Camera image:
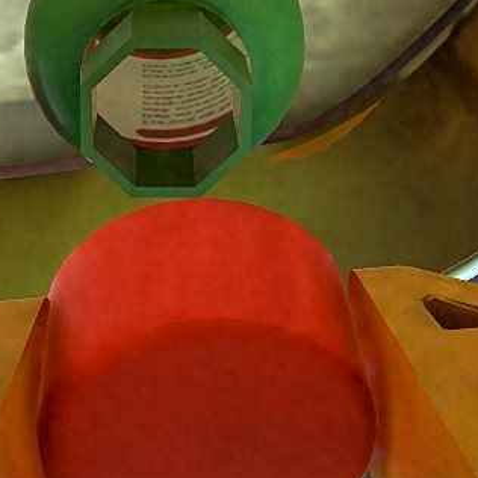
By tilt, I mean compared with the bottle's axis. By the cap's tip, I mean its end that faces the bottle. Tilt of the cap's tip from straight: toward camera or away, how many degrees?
Toward, 12°

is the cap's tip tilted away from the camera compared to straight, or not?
no

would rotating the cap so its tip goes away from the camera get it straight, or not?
yes

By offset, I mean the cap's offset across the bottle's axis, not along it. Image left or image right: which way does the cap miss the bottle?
Image right

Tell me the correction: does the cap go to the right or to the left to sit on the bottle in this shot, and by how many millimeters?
To the left, 2 millimeters

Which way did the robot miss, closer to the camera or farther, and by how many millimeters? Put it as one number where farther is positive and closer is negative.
+5 mm

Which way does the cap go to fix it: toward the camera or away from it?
Toward the camera, 5 mm.
